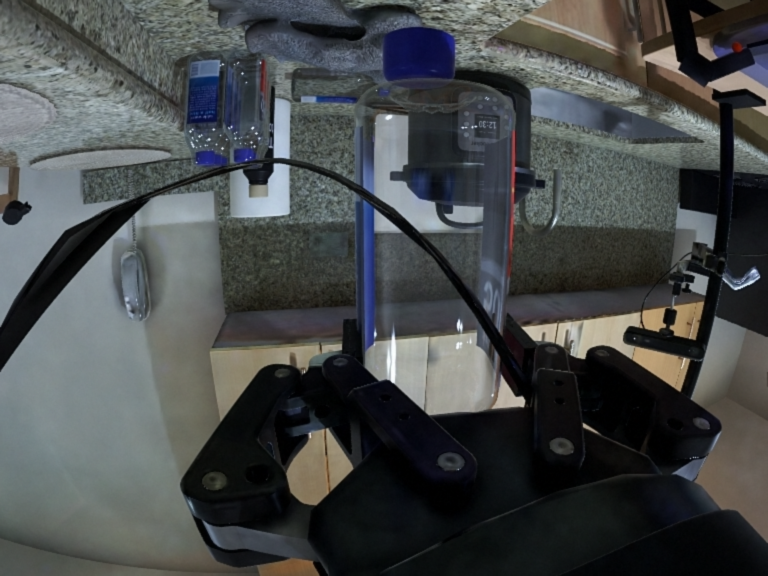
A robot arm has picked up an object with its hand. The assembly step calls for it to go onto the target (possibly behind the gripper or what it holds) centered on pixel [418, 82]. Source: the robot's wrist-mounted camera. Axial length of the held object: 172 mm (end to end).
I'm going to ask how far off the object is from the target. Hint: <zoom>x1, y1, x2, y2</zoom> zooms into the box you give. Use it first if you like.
<zoom>240, 50, 550, 360</zoom>
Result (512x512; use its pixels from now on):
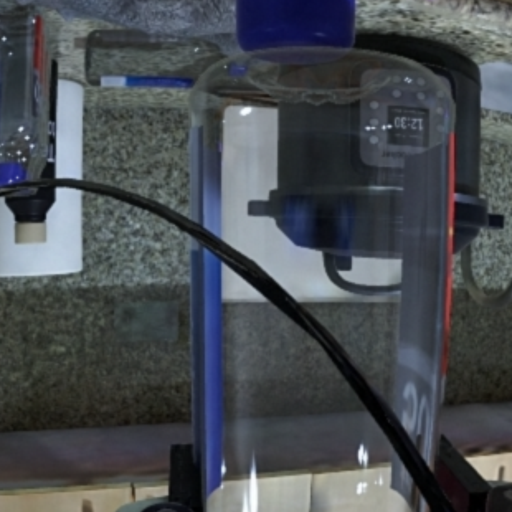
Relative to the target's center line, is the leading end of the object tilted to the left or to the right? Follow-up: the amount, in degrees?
Left, 0.8°
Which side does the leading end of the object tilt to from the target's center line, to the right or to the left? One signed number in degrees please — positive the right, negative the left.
-0.8
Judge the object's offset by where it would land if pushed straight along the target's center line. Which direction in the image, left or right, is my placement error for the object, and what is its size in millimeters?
Right, 6 mm
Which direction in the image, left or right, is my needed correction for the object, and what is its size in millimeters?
Left, 6 mm
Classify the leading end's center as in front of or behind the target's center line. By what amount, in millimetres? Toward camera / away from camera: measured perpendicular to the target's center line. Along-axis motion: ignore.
In front, 6 mm
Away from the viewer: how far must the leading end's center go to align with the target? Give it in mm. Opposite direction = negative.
6
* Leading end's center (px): (318, 71)
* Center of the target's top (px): (295, 53)
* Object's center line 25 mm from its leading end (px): (318, 168)
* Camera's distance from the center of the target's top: 17.1 cm
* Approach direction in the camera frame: [0.01, -0.97, -0.25]
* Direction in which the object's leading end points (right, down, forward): [0.00, -0.97, -0.25]
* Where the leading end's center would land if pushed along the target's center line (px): (318, 47)
